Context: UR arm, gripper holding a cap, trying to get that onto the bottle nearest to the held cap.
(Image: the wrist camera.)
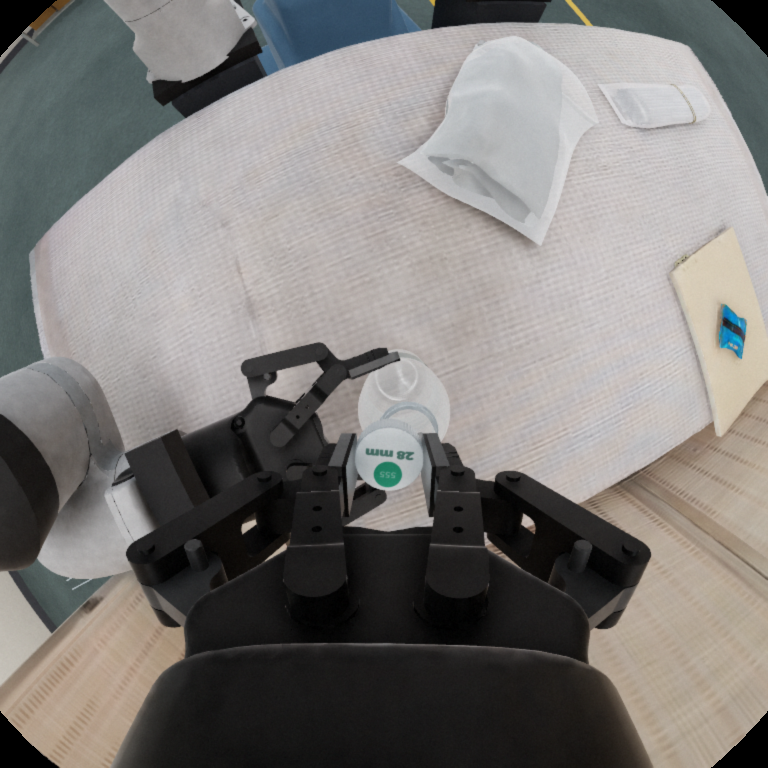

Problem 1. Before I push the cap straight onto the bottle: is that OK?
Not yet. Move the cap 10 mm right and 2 mm to the near side. Then push it straight on.
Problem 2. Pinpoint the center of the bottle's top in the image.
x=409, y=441
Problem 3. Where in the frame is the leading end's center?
x=389, y=450
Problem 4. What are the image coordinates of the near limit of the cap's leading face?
x=386, y=418
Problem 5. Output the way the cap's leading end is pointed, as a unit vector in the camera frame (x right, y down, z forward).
[0.01, -0.14, 0.99]
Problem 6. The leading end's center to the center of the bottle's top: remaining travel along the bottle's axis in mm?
4 mm
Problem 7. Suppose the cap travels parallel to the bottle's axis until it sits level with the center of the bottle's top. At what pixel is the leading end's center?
x=389, y=447
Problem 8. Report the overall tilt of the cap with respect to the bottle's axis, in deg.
0
